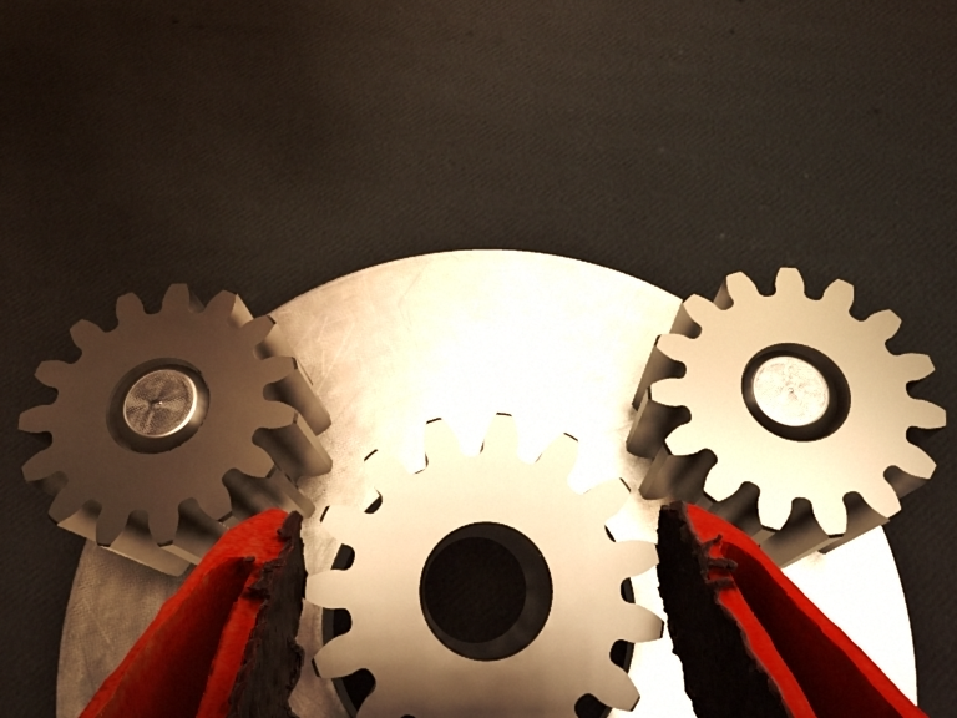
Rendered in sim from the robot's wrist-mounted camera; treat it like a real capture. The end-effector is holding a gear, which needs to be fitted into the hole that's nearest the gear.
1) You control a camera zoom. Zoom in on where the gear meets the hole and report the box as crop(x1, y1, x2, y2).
crop(160, 188, 690, 718)
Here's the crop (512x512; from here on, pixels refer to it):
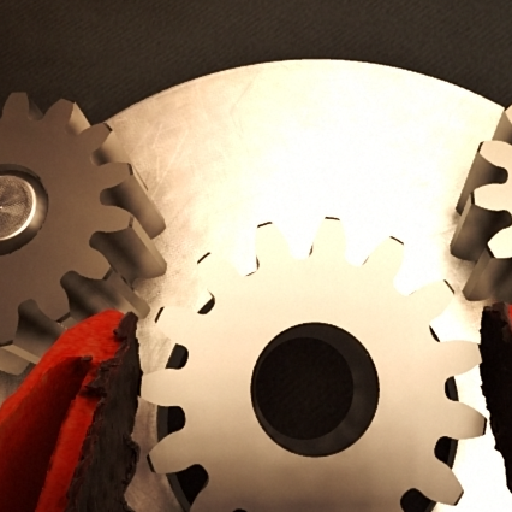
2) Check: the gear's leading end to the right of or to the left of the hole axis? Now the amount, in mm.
0 mm
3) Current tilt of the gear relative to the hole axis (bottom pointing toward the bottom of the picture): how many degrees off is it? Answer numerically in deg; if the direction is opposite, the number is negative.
-8
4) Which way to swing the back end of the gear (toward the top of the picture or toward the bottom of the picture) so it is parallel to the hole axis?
up
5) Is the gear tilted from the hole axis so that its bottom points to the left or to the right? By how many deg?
left, 5 degrees
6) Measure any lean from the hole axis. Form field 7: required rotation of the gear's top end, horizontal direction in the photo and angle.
Left, 5°
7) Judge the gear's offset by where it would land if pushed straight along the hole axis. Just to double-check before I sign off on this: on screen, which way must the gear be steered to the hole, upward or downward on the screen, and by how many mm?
Downward, 1 mm
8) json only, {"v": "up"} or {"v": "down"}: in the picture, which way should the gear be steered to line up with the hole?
{"v": "down"}
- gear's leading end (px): (304,387)
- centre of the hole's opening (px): (307,406)
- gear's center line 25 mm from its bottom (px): (314,388)
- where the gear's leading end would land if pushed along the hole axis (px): (308,399)
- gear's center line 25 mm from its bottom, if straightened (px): (295,357)
